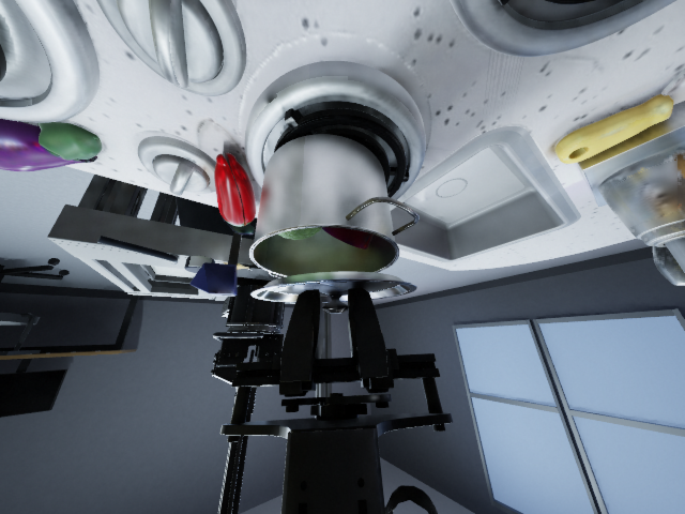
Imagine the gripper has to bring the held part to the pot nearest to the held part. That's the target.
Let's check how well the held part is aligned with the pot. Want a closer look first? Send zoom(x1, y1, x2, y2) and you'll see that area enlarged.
zoom(200, 110, 470, 380)
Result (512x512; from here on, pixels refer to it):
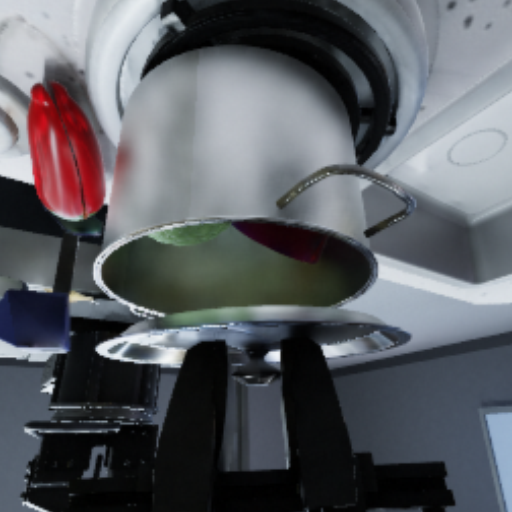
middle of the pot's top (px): (239, 288)
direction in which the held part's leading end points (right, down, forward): [-0.04, -0.95, 0.30]
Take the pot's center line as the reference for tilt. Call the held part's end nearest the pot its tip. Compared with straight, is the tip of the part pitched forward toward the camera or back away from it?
The tip is pitched forward toward the camera.
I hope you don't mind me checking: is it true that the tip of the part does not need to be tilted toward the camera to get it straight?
Yes
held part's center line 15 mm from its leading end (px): (257, 380)
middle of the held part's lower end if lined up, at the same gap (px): (240, 333)
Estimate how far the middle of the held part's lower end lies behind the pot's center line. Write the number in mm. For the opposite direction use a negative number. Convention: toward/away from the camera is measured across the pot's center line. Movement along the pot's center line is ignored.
1.7
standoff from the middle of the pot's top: 15.8 mm
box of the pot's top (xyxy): [92, 219, 378, 323]
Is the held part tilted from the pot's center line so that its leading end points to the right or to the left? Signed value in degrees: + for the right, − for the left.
-1
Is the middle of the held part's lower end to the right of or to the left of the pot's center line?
right
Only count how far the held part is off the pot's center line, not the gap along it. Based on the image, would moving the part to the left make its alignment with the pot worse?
No
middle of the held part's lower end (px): (256, 334)
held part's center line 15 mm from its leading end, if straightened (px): (257, 380)
